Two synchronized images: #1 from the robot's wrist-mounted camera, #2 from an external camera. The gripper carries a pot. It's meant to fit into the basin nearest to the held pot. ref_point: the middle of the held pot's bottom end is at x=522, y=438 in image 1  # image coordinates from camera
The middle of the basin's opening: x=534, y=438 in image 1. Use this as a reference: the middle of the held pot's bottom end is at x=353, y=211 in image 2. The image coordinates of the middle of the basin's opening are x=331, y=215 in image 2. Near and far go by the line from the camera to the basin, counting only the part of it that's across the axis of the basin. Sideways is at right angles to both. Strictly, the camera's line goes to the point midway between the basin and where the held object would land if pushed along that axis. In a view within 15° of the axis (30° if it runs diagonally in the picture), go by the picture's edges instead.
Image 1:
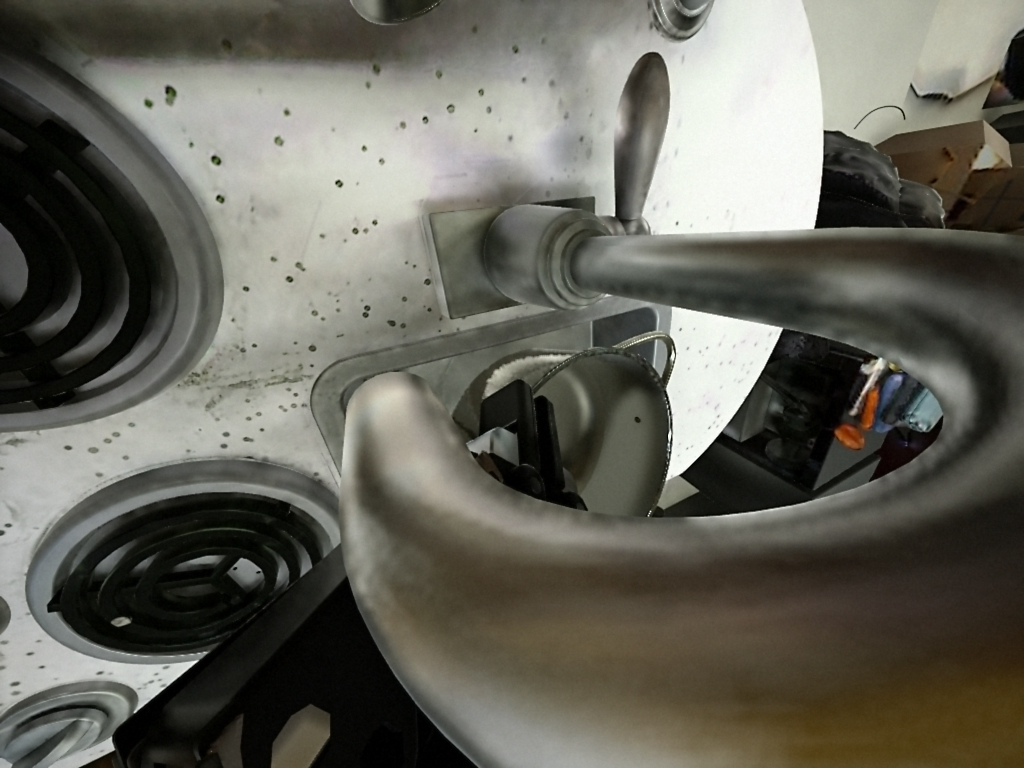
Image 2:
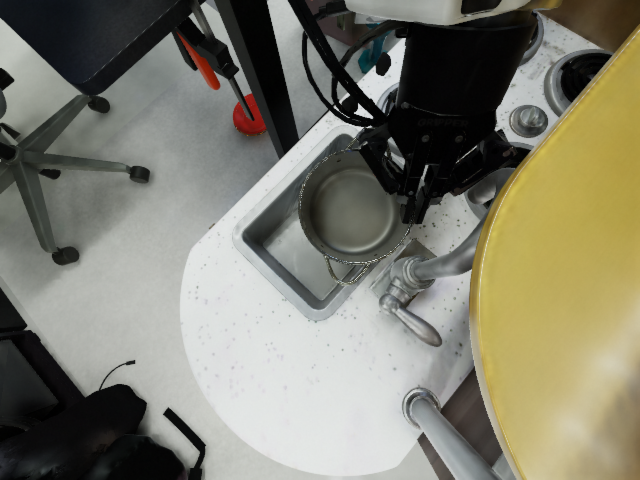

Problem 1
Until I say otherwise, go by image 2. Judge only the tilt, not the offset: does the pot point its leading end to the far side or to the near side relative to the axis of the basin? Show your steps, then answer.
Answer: If it were straight, the pot would be seen about 18° from end-on
It's seen about 5° from end-on
Its tail end leans 18 - 5 = 13° to the near side, so its leading end points to the far side
Final answer: Far side
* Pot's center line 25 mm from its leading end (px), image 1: x=547, y=453
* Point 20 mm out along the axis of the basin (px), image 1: x=547, y=453
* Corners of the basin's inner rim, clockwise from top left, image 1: x=332, y=386, x=660, y=302, x=643, y=466, x=408, y=573
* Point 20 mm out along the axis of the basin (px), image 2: x=331, y=211
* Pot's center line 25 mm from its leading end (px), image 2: x=354, y=209
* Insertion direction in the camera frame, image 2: [0.06, 0.21, 0.98]
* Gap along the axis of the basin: 24.0 mm
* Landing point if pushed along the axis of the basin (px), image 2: x=352, y=216
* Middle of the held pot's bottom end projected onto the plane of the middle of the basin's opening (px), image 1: x=508, y=421
